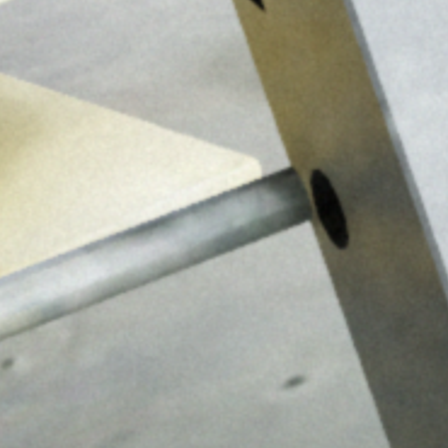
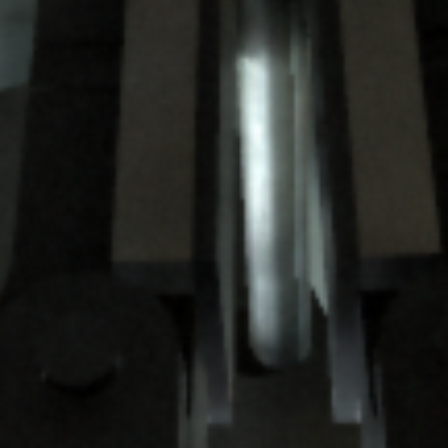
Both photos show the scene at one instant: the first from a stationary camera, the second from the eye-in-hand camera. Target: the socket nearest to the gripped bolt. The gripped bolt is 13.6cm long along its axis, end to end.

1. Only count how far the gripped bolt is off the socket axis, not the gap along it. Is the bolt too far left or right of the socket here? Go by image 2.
right

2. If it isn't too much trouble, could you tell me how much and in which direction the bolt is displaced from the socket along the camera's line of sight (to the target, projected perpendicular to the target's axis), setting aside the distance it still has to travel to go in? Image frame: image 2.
2 mm toward the camera

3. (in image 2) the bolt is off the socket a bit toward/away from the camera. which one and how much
toward, 2 mm
